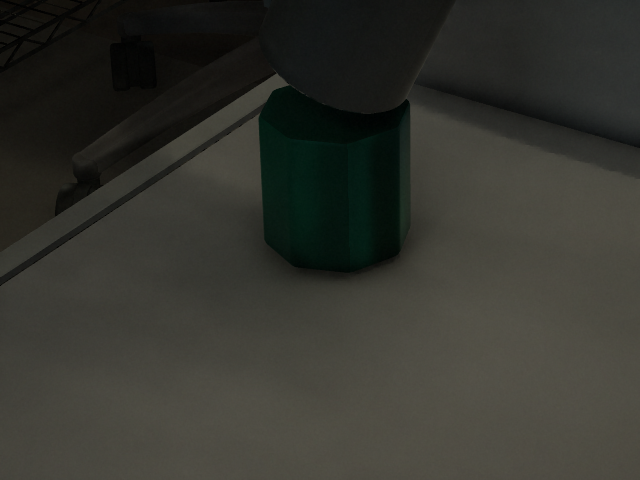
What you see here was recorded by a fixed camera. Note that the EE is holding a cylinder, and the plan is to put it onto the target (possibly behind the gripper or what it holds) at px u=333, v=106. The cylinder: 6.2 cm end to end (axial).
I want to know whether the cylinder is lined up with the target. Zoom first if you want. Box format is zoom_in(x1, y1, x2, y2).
zoom_in(180, 0, 460, 280)
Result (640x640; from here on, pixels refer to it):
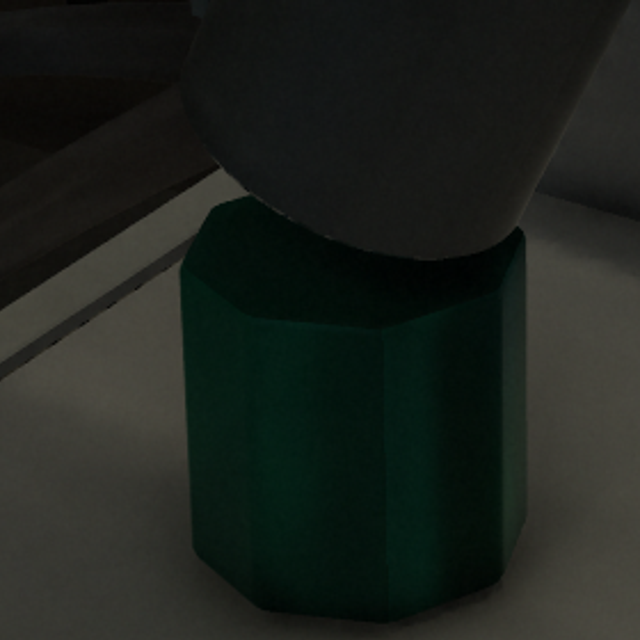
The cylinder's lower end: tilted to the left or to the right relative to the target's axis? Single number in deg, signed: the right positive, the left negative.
-23
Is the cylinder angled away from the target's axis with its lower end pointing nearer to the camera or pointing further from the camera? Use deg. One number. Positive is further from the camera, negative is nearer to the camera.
8
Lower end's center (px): (350, 144)
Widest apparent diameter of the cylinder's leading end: 370 px
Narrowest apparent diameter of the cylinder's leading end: 193 px
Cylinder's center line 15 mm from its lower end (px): (398, 42)
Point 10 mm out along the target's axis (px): (350, 168)
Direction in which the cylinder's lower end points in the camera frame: [-0.36, 0.72, 0.59]
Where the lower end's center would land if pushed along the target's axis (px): (352, 243)
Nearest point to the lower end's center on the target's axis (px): (349, 144)
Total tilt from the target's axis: 24°
